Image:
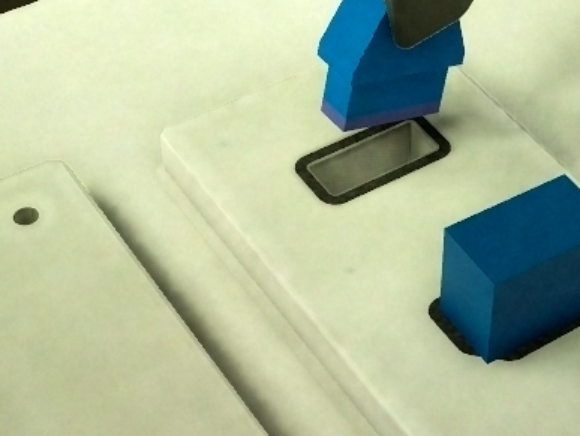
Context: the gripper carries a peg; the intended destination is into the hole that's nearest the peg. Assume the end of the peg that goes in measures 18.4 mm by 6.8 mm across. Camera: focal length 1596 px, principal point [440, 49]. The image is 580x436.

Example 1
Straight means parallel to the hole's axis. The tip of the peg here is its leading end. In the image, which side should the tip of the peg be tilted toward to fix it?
Right

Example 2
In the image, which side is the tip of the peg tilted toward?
Left

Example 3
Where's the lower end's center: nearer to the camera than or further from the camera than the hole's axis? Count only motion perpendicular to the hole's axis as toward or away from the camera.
Further

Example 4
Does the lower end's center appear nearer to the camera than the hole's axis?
No

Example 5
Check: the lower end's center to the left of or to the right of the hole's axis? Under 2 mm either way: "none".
none

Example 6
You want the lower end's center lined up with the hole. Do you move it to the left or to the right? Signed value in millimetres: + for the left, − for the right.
1

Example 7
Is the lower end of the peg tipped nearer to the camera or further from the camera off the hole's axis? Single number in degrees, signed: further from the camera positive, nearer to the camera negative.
-11.4

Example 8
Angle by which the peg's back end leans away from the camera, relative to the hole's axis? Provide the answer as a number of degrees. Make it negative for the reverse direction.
11.4
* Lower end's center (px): [380, 111]
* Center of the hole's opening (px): [373, 156]
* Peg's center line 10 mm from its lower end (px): [391, 56]
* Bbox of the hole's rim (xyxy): [308, 120, 437, 194]
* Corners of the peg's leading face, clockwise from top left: [320, 110], [415, 91], [439, 112], [343, 132]
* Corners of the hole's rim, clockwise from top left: [308, 166], [410, 120], [437, 147], [334, 194]
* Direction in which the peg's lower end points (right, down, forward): [-0.18, 0.87, 0.46]
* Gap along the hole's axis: 6 mm
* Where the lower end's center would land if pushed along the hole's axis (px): [379, 141]
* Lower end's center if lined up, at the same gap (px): [374, 126]
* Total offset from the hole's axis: 4 mm
